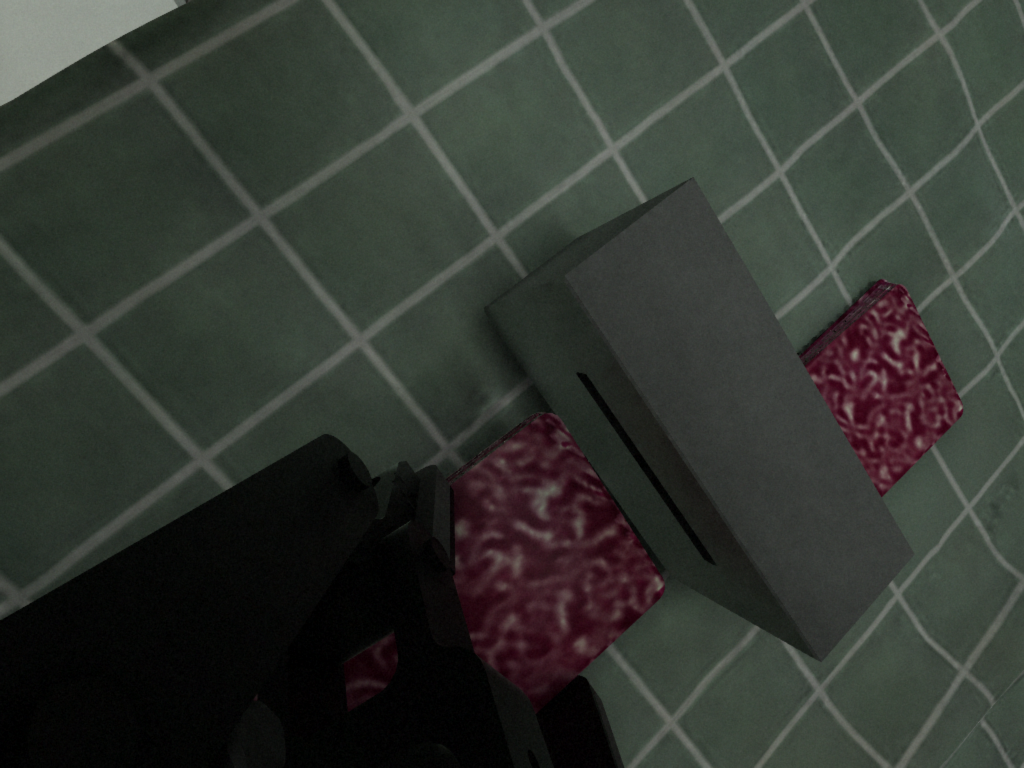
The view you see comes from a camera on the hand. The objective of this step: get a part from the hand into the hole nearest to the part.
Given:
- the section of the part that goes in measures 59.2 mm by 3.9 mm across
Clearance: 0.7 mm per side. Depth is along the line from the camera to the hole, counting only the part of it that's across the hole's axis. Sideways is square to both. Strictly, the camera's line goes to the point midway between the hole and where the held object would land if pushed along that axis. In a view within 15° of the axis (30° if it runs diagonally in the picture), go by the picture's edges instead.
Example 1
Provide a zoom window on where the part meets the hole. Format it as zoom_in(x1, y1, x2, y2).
zoom_in(360, 200, 800, 640)
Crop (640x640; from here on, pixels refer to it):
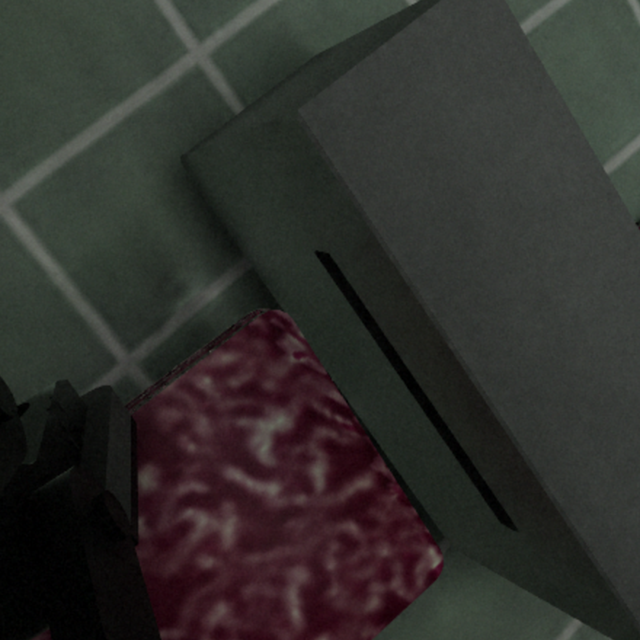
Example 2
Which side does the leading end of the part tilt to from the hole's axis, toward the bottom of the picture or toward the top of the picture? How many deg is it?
Down, 2.7 deg
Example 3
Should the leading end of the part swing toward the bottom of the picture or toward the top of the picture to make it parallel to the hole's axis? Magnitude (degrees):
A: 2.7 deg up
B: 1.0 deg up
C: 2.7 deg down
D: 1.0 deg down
A
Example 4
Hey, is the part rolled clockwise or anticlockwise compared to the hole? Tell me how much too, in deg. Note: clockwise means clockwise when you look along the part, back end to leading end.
Clockwise, 2.6 deg
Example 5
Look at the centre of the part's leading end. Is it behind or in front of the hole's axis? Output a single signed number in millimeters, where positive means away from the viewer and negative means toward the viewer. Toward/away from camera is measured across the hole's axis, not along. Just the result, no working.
5.2
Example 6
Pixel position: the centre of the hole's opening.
(419, 396)
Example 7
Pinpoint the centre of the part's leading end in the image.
(366, 437)
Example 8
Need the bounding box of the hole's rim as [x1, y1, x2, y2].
[313, 250, 520, 533]
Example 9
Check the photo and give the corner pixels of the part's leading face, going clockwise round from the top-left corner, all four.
(278, 302), (288, 305), (446, 559), (433, 551)
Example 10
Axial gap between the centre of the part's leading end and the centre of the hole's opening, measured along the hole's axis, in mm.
10.1 mm
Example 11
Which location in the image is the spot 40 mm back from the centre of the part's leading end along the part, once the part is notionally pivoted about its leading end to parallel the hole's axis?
(185, 604)
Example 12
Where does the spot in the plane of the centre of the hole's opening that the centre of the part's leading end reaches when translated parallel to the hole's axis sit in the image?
(408, 398)
